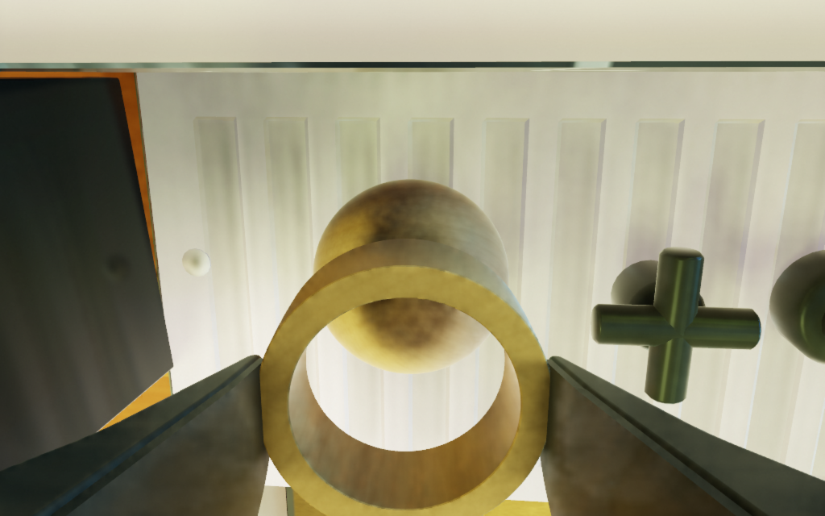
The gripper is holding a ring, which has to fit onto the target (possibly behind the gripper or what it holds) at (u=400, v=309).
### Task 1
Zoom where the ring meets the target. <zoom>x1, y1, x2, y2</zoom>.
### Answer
<zoom>190, 130, 540, 480</zoom>
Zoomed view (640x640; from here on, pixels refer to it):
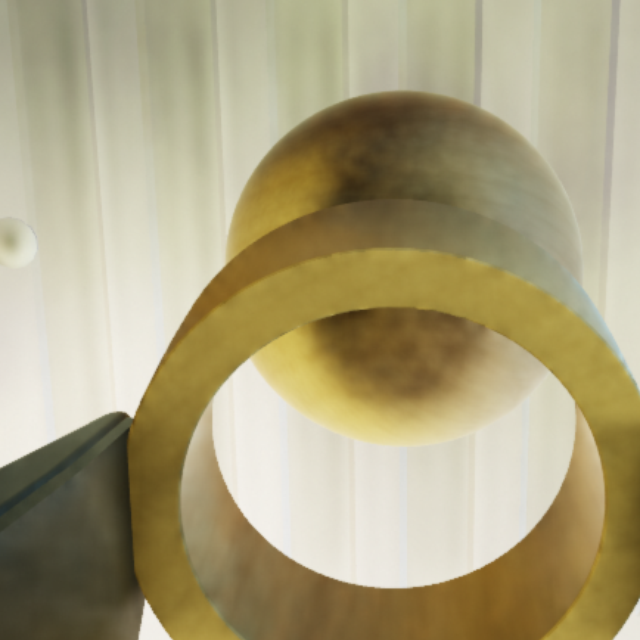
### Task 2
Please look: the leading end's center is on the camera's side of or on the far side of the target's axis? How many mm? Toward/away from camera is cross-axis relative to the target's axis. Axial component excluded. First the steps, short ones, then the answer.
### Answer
Leading end at (394, 426), target at (385, 328)
Gap along the axis ≈ 14.2 mm
Pushed straight on, it lands at (408, 364)
Its miss has a component of 28.5 px away from the camera
Scale that way ≈ 9.38 px/mm
Offset = 28.5 / 9.38 = 3.0 mm
Final answer: 3.0 mm to the far side
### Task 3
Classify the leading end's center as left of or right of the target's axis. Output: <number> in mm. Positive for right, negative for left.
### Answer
3.1
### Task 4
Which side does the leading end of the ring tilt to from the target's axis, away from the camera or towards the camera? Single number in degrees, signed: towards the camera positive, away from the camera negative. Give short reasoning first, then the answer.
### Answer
Leading end at (394, 426)
10 mm back along its center line: (393, 477)
If it were straight, that would be at (381, 479)
The difference has a component of 4.8 px towards the camera
At about 11.27 px/mm, that's 4.8 / 11.27 = 0.4 mm
Its tail end leans asin(0.4 / 10) = 2° that way, so its leading end points away from the camera
Final answer: -2
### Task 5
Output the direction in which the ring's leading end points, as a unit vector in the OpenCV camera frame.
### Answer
[-0.01, -0.25, 0.97]
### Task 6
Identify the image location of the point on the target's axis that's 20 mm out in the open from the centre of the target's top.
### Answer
(359, 413)
